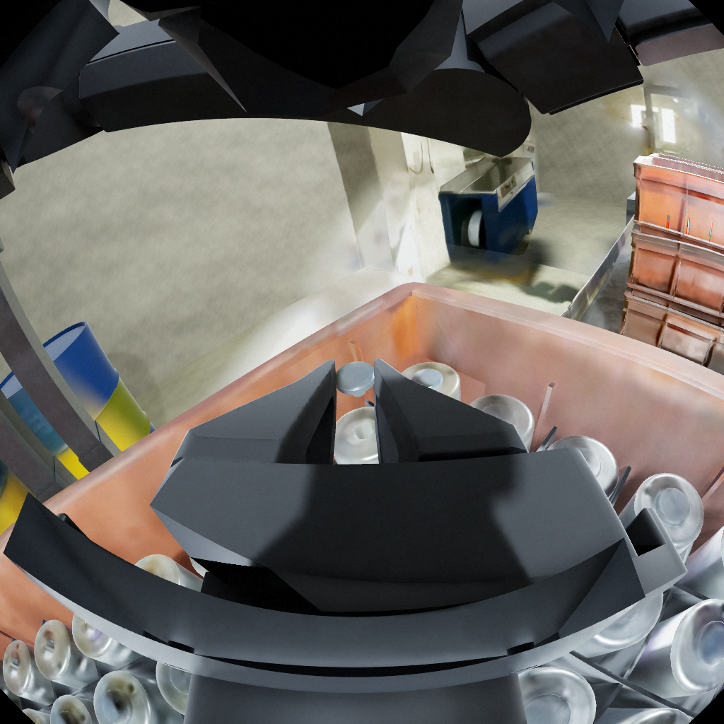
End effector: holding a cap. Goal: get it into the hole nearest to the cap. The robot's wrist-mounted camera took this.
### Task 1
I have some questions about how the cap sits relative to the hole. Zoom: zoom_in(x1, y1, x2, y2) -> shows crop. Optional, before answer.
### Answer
zoom_in(330, 360, 440, 470)
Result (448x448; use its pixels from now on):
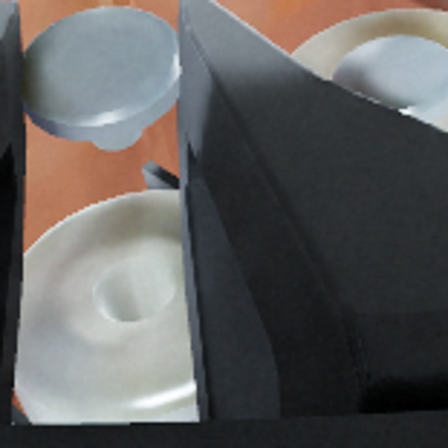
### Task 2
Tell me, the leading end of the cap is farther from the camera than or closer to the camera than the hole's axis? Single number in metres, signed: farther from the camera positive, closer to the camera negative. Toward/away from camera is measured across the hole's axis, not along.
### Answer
-0.0037
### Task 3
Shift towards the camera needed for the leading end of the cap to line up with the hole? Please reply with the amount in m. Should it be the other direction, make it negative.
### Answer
-0.0037
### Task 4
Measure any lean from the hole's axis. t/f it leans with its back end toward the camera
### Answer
true
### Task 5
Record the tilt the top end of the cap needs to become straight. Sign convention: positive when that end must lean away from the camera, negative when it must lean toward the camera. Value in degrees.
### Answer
6°
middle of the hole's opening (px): x=133, y=290
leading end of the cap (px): x=116, y=131
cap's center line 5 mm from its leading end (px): x=106, y=94
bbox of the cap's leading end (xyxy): [89, 111, 143, 151]
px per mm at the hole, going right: 9.1
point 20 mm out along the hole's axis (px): x=91, y=158
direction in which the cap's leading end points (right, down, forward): [0.17, 0.74, 0.65]
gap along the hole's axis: 0.0256 m
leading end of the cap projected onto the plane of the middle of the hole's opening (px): x=168, y=304
